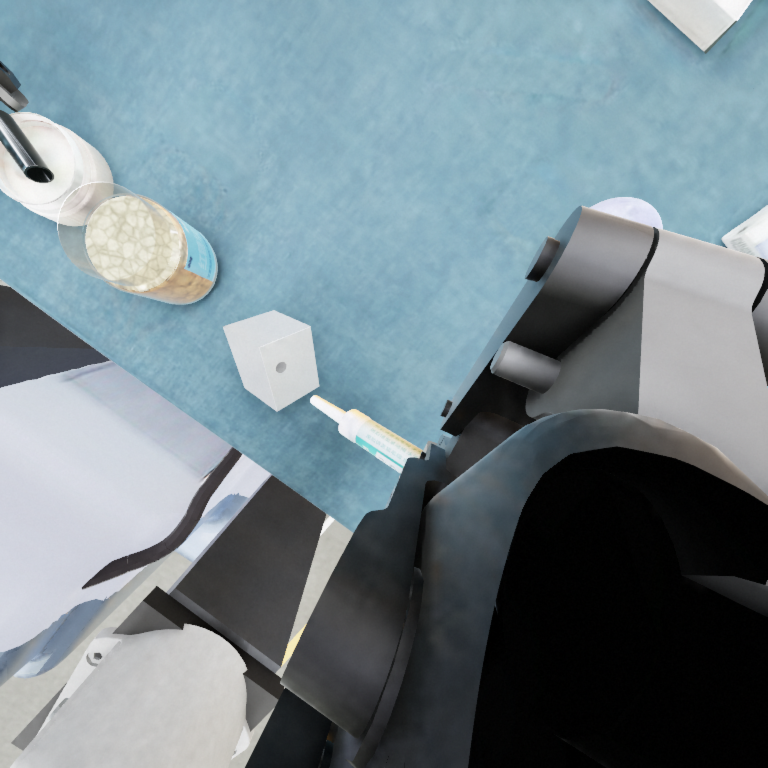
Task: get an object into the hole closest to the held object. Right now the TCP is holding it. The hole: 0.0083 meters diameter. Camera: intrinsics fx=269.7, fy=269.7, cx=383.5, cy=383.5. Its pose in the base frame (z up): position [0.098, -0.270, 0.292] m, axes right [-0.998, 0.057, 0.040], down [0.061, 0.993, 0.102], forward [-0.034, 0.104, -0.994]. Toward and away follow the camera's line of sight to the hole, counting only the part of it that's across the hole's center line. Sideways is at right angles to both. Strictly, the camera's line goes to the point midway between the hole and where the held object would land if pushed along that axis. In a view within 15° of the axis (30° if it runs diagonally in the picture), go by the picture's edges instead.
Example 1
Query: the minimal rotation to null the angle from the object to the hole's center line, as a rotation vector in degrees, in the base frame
[0, -1, 0]
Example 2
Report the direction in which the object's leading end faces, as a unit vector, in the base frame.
[0.74, -0.38, -0.56]
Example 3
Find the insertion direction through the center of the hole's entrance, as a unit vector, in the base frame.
[0.74, -0.38, -0.55]
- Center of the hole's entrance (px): (281, 367)
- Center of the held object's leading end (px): (313, 399)
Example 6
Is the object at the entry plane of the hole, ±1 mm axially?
No
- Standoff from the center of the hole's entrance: 38.7 mm
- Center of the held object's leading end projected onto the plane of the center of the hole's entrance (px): (276, 376)
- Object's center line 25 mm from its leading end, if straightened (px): (342, 417)
